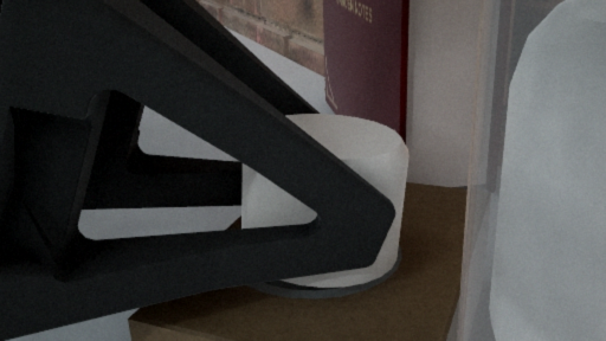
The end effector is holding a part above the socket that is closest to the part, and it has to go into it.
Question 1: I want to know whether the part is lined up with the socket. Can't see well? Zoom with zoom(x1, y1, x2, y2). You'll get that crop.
zoom(80, 1, 420, 341)
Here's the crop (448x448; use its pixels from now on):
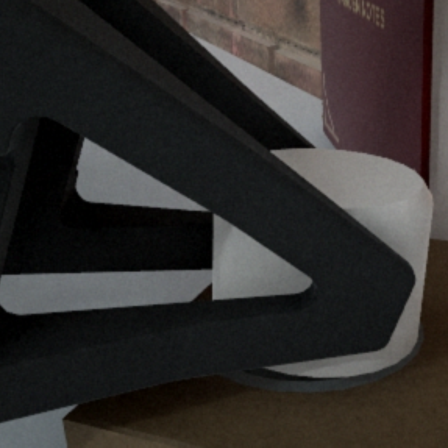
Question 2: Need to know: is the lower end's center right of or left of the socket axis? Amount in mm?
right, 1.9 mm
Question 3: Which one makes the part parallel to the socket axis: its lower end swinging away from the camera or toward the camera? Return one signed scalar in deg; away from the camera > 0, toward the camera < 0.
+1
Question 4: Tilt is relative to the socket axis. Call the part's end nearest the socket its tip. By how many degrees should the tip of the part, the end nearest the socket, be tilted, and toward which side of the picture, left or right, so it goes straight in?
4° to the right
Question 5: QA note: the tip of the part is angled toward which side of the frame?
Left
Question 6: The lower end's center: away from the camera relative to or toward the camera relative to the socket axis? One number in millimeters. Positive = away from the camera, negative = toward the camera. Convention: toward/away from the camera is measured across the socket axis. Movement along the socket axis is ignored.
-5.5
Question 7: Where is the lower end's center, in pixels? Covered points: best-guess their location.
(314, 324)
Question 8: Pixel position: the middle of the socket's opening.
(304, 328)
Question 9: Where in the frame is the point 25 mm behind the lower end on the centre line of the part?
(320, 196)
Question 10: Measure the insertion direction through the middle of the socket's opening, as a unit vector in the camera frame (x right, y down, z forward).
[0.04, 0.92, 0.38]
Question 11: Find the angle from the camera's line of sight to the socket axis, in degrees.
60°
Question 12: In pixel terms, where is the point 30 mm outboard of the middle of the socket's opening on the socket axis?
(298, 182)
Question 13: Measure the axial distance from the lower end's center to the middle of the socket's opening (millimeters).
4.0 mm
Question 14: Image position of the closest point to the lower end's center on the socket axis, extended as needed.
(303, 310)
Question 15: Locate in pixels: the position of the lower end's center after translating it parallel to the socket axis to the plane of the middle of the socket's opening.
(315, 342)
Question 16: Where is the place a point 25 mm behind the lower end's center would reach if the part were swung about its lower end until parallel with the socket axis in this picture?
(309, 197)
